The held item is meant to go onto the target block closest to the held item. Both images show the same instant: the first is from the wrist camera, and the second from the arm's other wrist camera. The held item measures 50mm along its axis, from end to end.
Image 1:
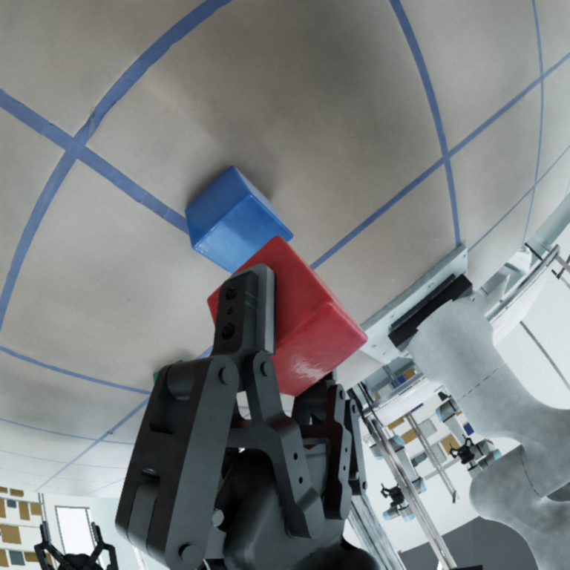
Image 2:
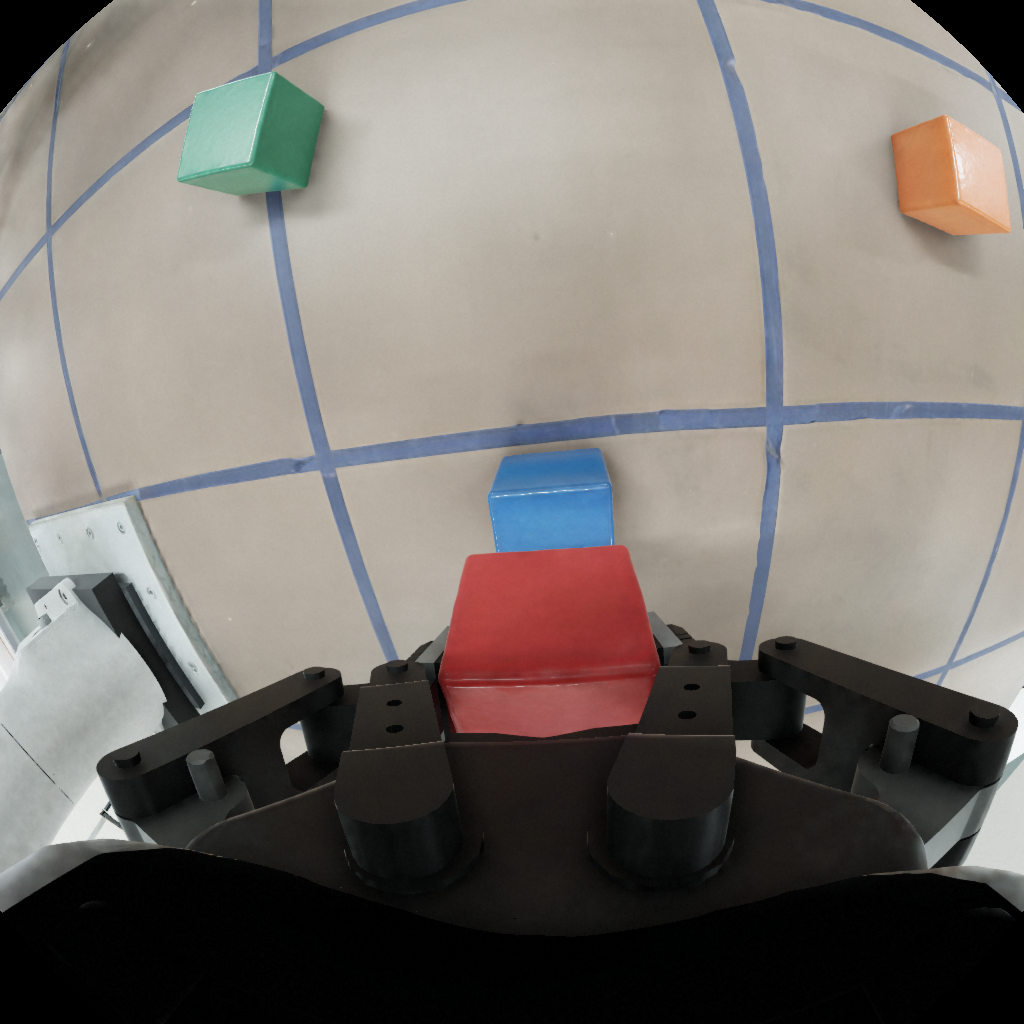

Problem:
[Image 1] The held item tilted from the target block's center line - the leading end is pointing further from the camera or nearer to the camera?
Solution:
Further
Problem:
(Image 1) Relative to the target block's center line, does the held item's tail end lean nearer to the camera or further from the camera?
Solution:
Nearer
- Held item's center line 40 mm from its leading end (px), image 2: (552, 707)
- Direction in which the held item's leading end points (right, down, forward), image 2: [0.05, -0.49, 0.87]
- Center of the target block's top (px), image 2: (554, 546)
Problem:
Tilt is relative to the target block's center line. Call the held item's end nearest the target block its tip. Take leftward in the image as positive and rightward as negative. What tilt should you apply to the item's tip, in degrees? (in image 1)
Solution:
-4°
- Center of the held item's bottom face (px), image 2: (550, 607)
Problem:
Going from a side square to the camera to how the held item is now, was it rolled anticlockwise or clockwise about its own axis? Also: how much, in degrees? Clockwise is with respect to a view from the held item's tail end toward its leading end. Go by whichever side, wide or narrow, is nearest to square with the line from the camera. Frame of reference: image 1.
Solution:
Anticlockwise, 15 degrees
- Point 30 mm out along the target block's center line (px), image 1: (260, 273)
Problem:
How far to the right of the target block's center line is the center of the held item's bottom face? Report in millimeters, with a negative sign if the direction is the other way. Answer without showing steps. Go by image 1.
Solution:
-0.1
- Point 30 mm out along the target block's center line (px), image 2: (552, 588)
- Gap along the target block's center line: 41.4 mm
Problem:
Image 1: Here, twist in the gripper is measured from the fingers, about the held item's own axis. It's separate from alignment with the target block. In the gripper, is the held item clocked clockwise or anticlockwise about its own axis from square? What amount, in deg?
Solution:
Clockwise, 1 degree
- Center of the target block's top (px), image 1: (246, 242)
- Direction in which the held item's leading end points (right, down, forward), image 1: [-0.41, -0.61, 0.67]
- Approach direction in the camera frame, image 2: [0.10, -0.42, 0.90]
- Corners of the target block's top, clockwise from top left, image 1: (191, 249), (251, 193), (295, 237), (242, 282)
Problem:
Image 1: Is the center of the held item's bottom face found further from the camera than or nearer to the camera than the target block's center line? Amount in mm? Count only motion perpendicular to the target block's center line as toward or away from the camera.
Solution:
Further, 0.3 mm
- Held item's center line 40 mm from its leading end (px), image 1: (300, 344)
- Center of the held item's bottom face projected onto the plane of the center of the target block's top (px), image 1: (246, 243)
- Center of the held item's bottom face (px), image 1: (267, 288)
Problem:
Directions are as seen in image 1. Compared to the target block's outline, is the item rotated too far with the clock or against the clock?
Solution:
with
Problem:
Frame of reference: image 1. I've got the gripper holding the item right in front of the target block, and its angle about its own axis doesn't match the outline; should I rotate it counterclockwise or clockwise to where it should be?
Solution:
Rotate it 2° counterclockwise.
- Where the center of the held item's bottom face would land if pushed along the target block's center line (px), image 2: (553, 546)
